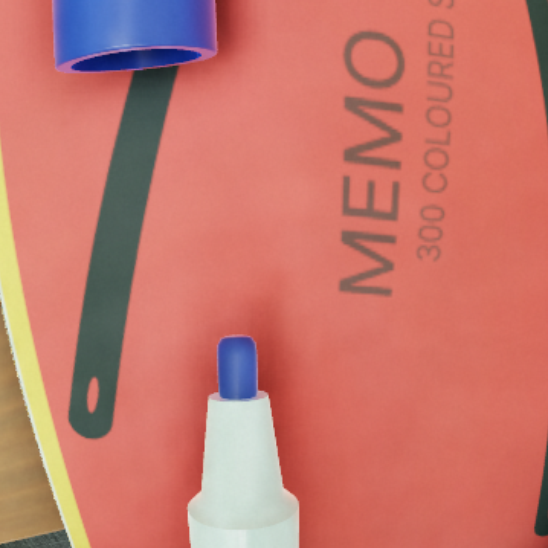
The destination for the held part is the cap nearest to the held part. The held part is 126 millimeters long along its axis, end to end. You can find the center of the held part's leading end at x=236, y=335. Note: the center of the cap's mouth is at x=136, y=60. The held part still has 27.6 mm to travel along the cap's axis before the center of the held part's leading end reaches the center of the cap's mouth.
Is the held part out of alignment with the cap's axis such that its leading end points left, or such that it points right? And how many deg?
right, 2 degrees
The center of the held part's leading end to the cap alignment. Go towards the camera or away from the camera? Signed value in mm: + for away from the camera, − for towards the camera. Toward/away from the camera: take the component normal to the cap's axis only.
5.1
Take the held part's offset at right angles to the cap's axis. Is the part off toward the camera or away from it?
toward
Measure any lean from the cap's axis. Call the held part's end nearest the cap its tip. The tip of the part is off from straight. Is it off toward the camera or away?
away
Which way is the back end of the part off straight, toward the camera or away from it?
Toward the camera, by 18°.
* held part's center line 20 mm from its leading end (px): x=243, y=521
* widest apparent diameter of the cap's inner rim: 131 px
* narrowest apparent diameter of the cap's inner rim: 18 px
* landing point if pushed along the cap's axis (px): x=226, y=45
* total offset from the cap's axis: 9.5 mm
